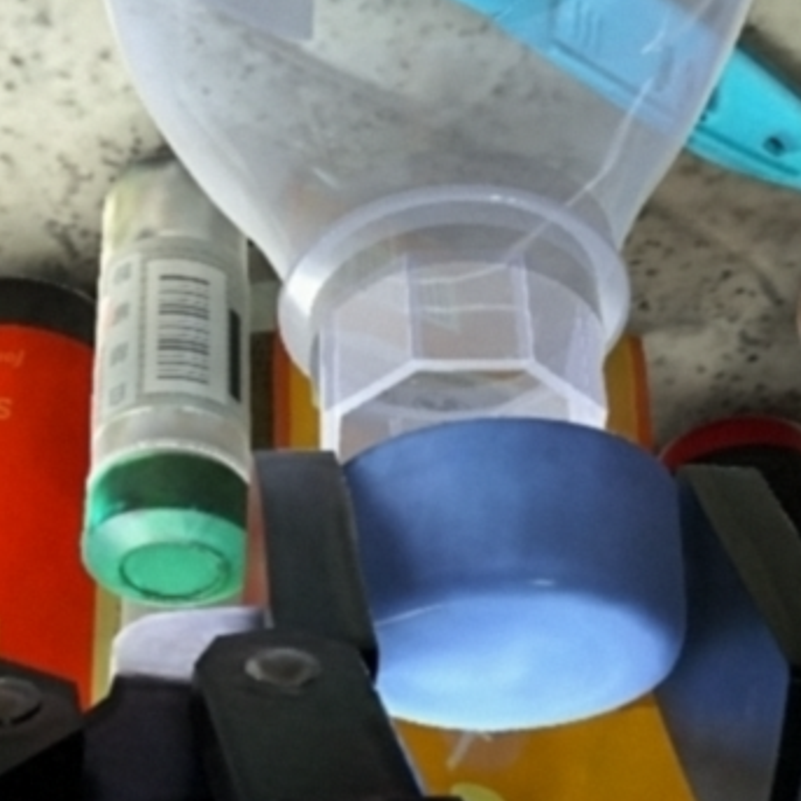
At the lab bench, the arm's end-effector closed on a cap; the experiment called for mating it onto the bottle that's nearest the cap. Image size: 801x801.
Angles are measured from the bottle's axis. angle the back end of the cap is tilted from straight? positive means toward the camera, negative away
-5°

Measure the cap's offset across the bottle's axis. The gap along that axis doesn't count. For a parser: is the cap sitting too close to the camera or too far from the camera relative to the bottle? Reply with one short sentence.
It is too far from the camera.

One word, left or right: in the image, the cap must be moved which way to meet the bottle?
left

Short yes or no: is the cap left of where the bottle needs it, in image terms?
No

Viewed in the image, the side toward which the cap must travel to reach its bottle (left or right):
Left
